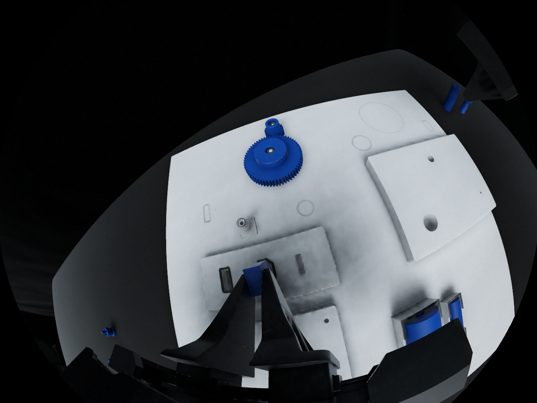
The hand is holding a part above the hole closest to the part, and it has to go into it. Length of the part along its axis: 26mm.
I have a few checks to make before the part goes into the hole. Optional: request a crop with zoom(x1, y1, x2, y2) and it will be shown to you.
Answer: zoom(230, 240, 330, 340)
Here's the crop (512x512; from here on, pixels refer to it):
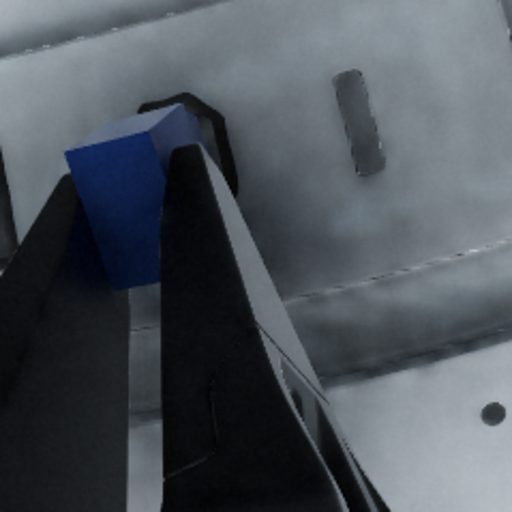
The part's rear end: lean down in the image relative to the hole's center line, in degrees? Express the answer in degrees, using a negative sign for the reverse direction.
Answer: 20
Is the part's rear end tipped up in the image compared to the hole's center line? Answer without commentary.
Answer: No
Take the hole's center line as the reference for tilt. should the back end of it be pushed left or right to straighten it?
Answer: right
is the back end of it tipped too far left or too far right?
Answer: left
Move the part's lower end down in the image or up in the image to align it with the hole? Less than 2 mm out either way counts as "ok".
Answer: ok
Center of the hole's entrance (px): (189, 161)
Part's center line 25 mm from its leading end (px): (133, 210)
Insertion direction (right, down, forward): [0.23, 0.41, 0.88]
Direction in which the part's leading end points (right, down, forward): [0.25, 0.08, 0.96]
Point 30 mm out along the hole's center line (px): (134, 148)
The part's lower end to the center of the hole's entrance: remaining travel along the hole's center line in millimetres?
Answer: Hard to tell when looking along the axis: about 0 to 17 mm. A look from the side would settle it.
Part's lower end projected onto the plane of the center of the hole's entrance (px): (189, 160)
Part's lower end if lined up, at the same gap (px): (184, 160)
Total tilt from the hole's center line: 20 deg
